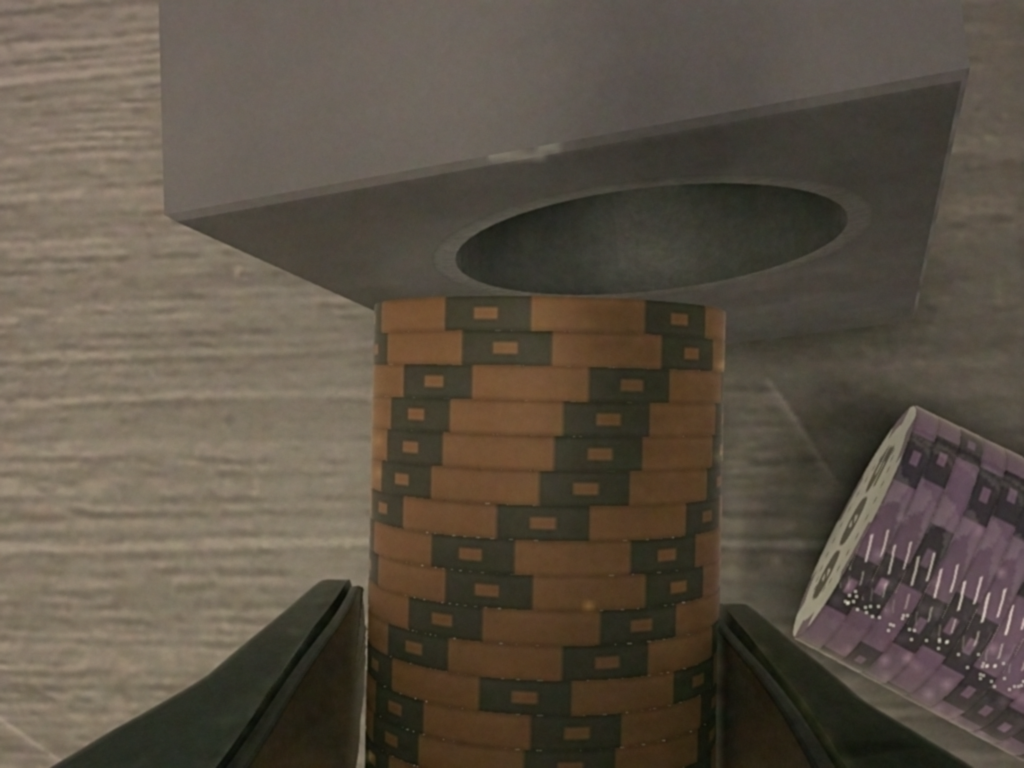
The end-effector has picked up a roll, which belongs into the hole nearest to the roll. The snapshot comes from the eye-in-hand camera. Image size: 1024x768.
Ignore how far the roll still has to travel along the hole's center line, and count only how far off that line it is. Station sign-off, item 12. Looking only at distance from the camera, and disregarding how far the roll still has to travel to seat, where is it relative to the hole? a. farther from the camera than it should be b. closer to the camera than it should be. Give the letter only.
a

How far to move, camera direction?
1.7 mm toward the camera.

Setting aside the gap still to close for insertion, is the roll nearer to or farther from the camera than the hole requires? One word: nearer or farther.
farther

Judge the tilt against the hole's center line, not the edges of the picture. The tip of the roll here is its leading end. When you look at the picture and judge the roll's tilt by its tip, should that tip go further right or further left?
The tip should go further left.

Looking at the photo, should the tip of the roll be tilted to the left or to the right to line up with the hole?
To the left.

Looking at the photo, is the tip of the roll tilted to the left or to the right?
To the right.

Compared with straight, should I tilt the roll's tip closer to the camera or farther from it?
Farther from the camera.

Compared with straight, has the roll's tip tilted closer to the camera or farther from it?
Closer to the camera.

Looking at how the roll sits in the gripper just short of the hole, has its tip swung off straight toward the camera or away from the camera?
Its tip has swung 8° toward the camera.

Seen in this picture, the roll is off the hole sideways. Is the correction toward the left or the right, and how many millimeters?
Toward the right, 11.6 mm
